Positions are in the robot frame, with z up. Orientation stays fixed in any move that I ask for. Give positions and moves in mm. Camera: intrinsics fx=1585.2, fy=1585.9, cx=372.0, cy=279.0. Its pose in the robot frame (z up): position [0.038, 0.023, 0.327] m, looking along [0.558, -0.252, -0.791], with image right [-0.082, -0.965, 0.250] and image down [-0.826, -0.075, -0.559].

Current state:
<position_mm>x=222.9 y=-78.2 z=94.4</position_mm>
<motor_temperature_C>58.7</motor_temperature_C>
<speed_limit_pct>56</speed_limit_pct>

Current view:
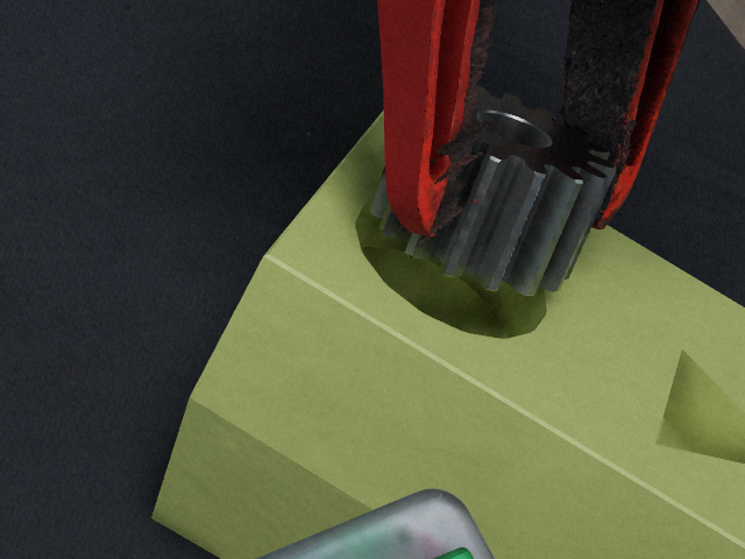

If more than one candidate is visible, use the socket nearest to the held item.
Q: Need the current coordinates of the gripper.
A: x=222.9 y=-78.2 z=94.4
